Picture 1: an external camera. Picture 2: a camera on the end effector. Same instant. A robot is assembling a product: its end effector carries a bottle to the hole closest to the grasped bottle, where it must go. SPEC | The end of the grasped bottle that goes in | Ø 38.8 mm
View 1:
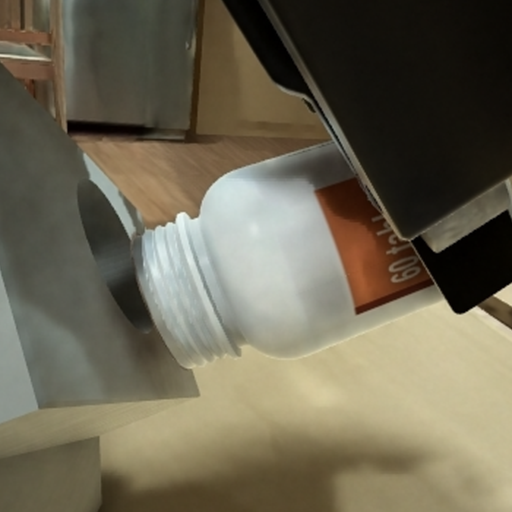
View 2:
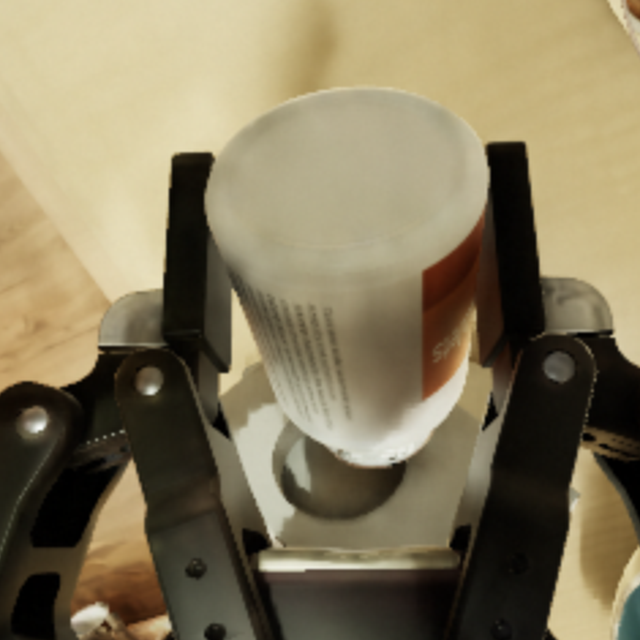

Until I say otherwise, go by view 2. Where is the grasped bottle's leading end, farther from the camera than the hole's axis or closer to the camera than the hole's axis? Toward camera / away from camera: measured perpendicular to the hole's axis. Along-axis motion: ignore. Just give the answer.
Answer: farther

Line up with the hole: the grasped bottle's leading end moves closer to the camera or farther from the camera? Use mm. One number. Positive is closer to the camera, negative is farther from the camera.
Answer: 7.9

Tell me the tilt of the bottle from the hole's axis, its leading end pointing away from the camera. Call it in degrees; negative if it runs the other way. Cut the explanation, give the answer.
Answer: 1

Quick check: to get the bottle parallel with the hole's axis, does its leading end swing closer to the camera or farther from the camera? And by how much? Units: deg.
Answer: 1° closer
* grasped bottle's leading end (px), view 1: x=163, y=302
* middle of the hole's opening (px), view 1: x=119, y=256
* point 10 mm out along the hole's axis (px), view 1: x=160, y=244
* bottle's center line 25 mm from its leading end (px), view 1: x=261, y=268
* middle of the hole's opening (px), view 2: x=339, y=455
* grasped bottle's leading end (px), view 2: x=374, y=413
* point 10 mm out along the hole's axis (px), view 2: x=334, y=438
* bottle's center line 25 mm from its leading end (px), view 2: x=368, y=365
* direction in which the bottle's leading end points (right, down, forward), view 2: [0.11, 0.55, 0.83]
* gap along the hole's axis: 6.6 mm
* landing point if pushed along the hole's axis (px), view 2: x=376, y=424
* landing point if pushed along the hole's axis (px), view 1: x=135, y=312

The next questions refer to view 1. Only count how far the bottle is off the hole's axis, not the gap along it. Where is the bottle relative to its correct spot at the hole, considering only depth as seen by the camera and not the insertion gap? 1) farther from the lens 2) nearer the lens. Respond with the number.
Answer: 2

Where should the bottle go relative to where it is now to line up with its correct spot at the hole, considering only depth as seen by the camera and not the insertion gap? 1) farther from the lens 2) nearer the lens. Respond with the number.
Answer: 1
